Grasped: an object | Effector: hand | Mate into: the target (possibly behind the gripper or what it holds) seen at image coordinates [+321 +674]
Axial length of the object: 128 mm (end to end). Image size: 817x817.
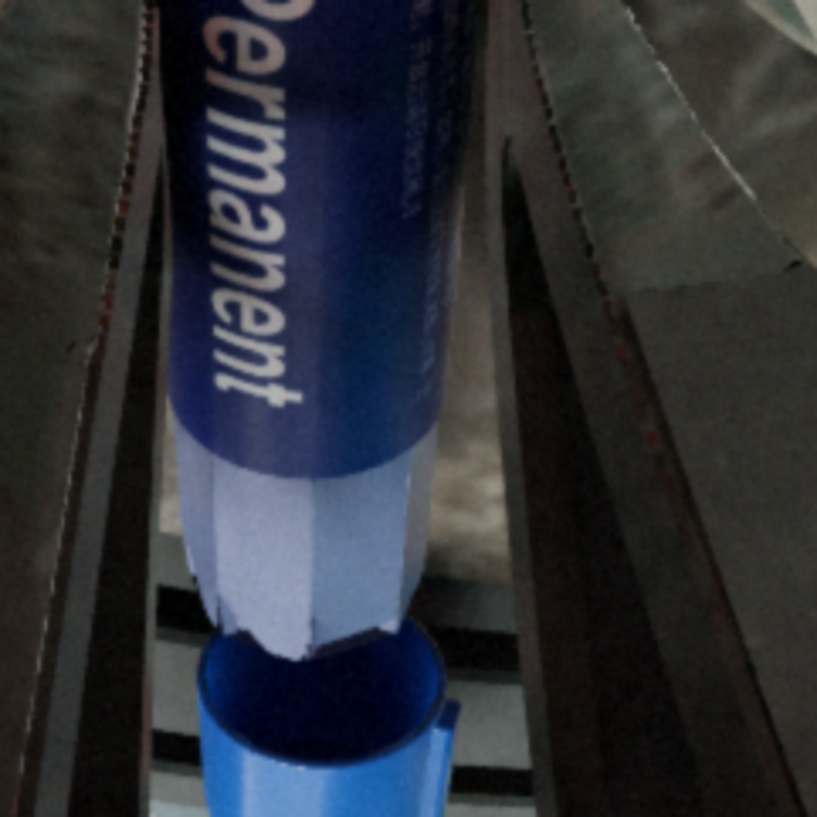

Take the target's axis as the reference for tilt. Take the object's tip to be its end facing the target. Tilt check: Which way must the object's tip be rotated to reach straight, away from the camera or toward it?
The tip must be rotated 3° toward the camera.

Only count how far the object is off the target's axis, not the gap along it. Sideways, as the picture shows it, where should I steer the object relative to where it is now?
Further right

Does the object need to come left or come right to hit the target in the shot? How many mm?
Right, 1.6 mm

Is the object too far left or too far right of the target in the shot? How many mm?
Left, 1.6 mm

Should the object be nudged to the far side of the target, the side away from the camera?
No
